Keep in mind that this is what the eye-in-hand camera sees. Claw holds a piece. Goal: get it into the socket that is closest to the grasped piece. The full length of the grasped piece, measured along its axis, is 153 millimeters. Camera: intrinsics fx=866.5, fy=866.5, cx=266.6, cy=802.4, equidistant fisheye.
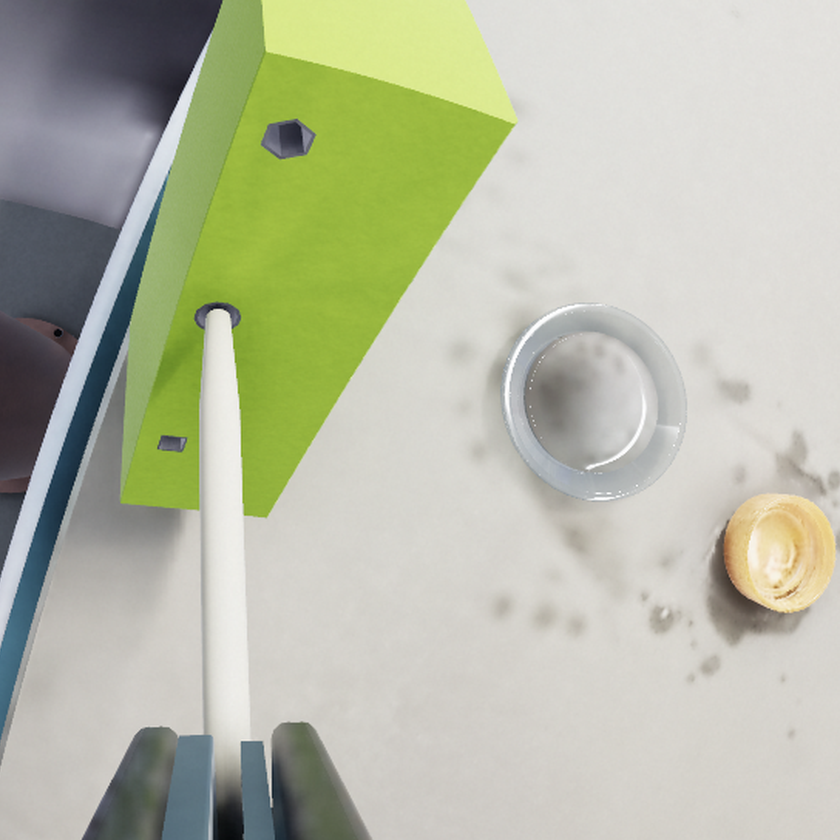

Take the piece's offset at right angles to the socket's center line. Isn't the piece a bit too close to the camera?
Yes

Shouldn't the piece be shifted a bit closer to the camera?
No

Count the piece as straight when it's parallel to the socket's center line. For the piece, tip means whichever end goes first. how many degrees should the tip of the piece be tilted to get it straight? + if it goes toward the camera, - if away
+5.4°

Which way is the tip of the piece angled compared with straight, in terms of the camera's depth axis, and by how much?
Away from the camera, 5.4°
